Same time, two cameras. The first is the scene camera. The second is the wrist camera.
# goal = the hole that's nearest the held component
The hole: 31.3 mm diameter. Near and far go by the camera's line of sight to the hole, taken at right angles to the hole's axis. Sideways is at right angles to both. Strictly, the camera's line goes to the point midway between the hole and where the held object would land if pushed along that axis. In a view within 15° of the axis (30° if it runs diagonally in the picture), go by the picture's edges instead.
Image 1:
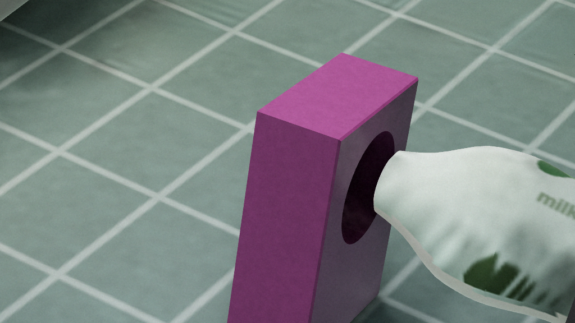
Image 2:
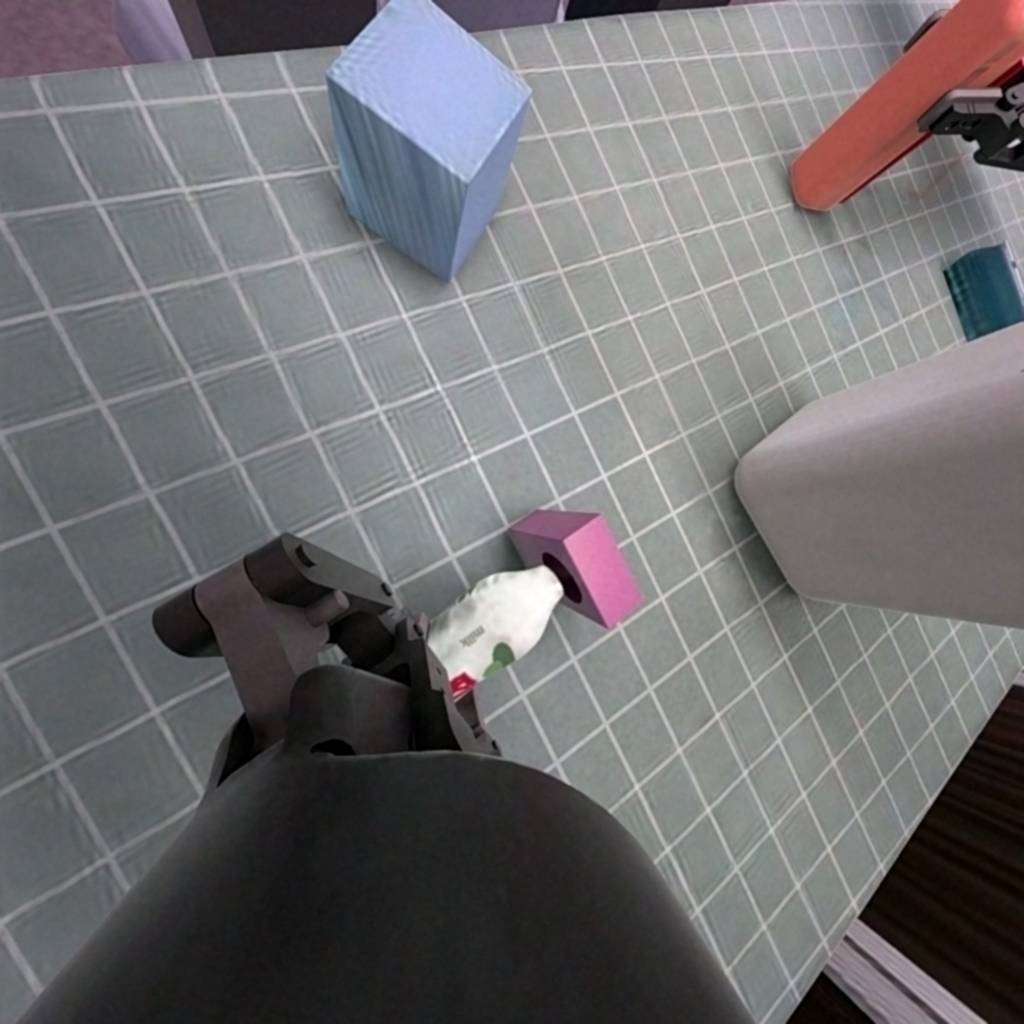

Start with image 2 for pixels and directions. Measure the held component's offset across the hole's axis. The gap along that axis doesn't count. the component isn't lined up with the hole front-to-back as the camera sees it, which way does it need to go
back, away from the camera

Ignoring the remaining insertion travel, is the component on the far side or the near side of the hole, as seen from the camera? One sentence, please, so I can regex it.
It is on the near side.

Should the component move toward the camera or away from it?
away

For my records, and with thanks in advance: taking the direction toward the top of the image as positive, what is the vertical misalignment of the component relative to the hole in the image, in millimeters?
+1.6 mm

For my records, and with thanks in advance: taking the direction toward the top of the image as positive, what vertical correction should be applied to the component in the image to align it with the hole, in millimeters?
-1.6 mm

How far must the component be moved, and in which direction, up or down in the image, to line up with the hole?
1.6 mm down

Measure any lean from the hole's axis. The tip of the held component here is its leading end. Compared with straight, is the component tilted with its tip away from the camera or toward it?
It's tilted with its tip toward the camera.

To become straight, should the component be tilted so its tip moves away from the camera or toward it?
It should be tilted so its tip moves away from the camera.
